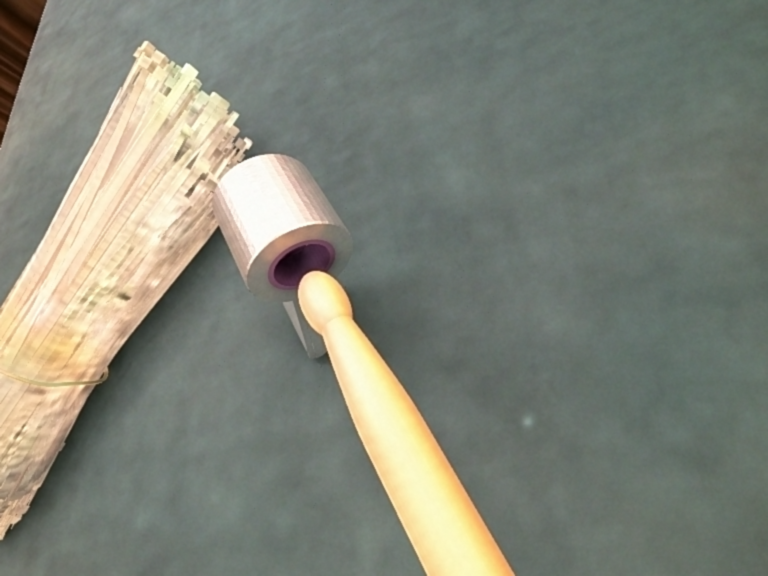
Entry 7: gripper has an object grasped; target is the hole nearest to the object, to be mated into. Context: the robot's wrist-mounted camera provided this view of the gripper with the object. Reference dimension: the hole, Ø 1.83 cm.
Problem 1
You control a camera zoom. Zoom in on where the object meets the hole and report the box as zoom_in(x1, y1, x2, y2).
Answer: zoom_in(230, 220, 390, 380)
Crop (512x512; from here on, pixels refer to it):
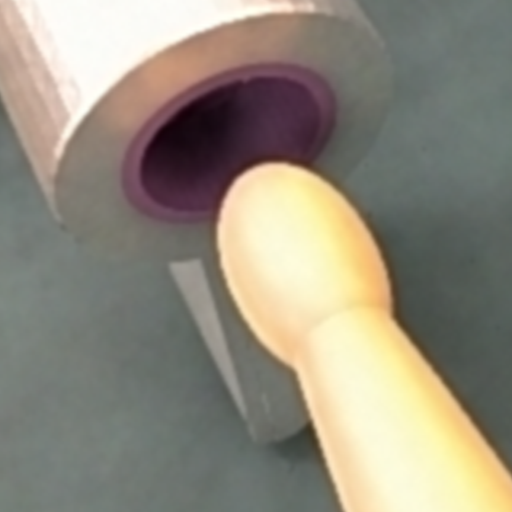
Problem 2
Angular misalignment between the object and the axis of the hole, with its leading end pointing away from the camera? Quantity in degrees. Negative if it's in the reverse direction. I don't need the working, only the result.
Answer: 2
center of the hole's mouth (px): (232, 146)
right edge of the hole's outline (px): (318, 101)
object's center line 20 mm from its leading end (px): (344, 343)
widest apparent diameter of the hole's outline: 195 px
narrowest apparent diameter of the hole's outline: 114 px
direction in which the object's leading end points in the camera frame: [-0.47, -0.73, 0.50]
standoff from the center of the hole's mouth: 4.3 mm
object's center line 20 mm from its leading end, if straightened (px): (348, 346)
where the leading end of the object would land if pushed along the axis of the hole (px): (237, 146)
